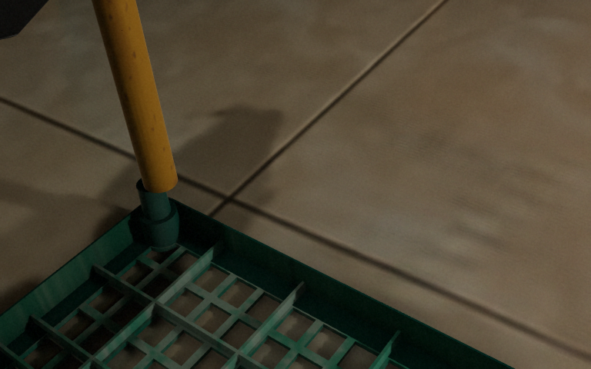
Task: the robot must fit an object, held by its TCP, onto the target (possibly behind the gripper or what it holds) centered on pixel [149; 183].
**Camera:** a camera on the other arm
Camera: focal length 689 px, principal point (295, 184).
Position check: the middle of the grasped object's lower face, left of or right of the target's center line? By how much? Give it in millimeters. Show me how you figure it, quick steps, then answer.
Bottom at (160, 181), target at (149, 183)
Gap along the axis ≈ 2.6 mm
Pushed straight on, it lands at (161, 185)
Its miss has a component of 11.2 px right
Scale that way ≈ 1.77 px/mm
Offset = 11.2 / 1.77 = 6.3 mm
=> 6.3 mm right
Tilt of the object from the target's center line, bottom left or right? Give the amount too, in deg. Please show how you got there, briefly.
Bottom at (160, 181)
50 mm back along its center line: (141, 109)
If it were straight, that would be at (141, 109)
The difference has a component of 0.5 px right
At about 1.94 px/mm, that's 0.5 / 1.94 = 0.3 mm
Its top leans asin(0.3 / 50) = 0° that way
=> 0 degrees
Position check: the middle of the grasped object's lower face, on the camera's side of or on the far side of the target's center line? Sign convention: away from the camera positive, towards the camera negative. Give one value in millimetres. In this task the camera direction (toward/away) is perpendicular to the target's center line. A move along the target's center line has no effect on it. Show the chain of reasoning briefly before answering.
Bottom at (160, 181), target at (149, 183)
Gap along the axis ≈ 2.6 mm
Pushed straight on, it lands at (161, 185)
Its miss has a component of 5.0 px towards the camera
Scale that way ≈ 1.08 px/mm
Offset = 5.0 / 1.08 = 4.6 mm
=> -4.6
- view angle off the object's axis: 52 degrees
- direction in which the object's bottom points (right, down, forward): [0.07, 0.76, 0.65]
